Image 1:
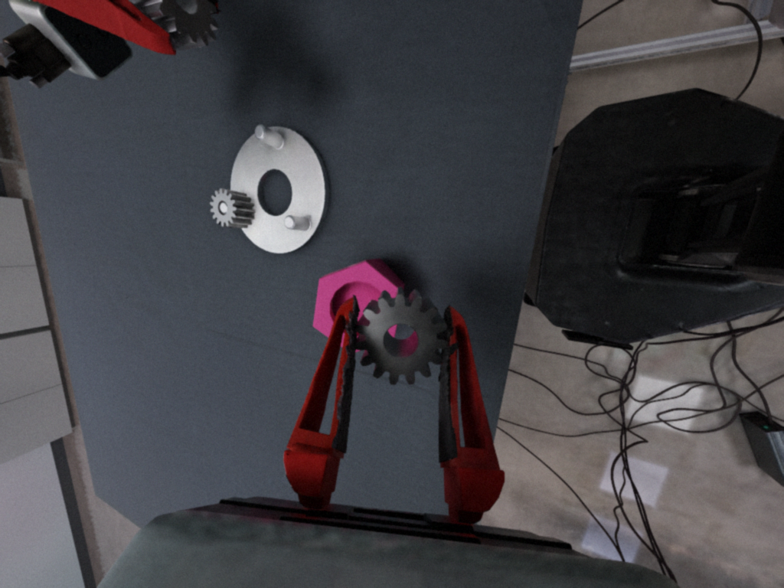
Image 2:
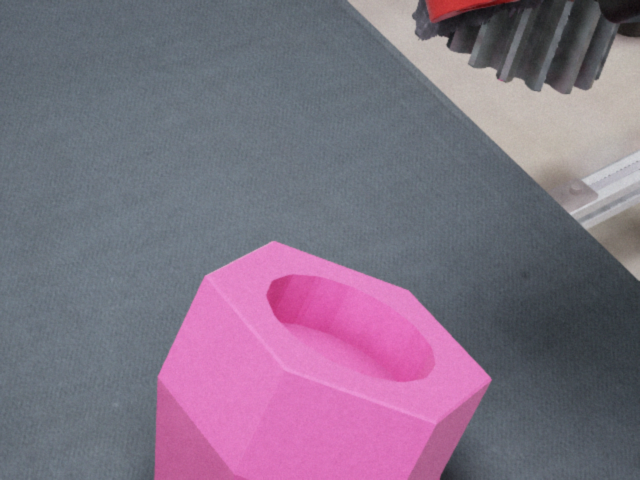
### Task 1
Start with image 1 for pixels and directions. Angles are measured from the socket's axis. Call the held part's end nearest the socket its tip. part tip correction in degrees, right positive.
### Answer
-9
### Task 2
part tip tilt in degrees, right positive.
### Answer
9
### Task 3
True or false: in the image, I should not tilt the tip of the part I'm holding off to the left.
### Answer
False
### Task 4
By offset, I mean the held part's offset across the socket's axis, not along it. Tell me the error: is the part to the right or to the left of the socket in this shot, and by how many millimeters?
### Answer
To the right, 24 millimeters
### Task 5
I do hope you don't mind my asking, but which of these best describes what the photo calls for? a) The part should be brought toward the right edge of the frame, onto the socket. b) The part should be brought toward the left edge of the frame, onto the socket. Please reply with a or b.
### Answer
b
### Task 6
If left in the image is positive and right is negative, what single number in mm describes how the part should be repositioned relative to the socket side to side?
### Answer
+24 mm
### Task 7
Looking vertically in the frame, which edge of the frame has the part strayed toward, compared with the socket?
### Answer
The top edge
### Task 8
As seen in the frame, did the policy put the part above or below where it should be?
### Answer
Above
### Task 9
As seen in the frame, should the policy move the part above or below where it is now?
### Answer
Below
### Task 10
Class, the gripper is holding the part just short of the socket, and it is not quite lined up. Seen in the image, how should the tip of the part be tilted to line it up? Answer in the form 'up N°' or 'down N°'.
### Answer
up 2°
